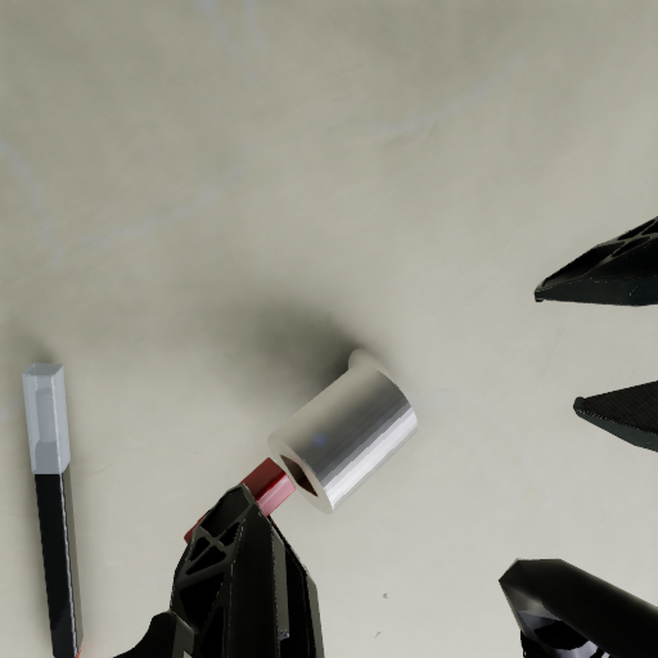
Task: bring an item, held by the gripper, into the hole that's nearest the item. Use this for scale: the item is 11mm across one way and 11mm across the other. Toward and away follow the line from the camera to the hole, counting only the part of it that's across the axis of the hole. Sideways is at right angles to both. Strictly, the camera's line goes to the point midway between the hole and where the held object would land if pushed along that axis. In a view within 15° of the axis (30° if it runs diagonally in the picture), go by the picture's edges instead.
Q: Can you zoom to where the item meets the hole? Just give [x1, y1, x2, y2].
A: [220, 410, 350, 540]
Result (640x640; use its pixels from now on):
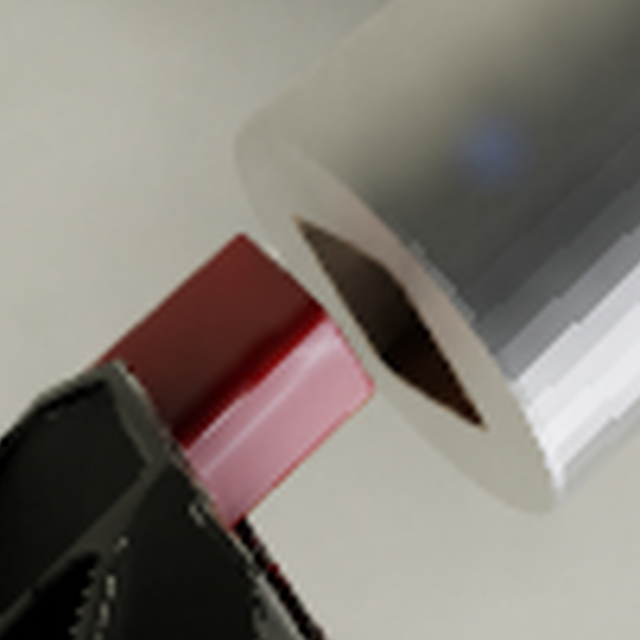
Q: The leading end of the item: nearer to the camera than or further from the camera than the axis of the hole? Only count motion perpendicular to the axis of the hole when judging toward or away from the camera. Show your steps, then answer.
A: Leading end at (308, 309), hole at (388, 322)
Gap along the axis ≈ 4.8 mm
Pushed straight in, it lands at (362, 262)
Its miss has a component of 17.5 px nearer to the camera
Scale that way ≈ 3.49 px/mm
Offset = 17.5 / 3.49 = 5.0 mm
Final answer: Nearer
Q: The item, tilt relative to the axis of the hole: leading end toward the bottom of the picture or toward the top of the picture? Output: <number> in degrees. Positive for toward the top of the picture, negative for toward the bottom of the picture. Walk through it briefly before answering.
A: Leading end at (308, 309)
10 mm back along its center line: (192, 417)
If it were straight, that would be at (190, 411)
The difference has a component of 5.4 px toward the bottom of the picture
At about 15.67 px/mm, that's 5.4 / 15.67 = 0.3 mm
Its tail end leans asin(0.3 / 10) = 2° that way, so its leading end points toward the top of the picture
Final answer: 2
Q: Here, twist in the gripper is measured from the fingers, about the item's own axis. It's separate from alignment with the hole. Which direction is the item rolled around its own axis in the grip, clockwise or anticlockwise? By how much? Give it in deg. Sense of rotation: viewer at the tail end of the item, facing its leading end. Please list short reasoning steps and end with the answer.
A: Across its leading end, its midline runs from (263, 268) to (355, 353)
Square in the fingers, that would run from (268, 275) to (350, 345)
So it's rolled about 9° clockwise
Final answer: 9 deg clockwise
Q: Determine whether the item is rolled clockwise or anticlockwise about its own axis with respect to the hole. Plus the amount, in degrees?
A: 18 deg clockwise
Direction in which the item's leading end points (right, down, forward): [0.72, -0.60, 0.35]
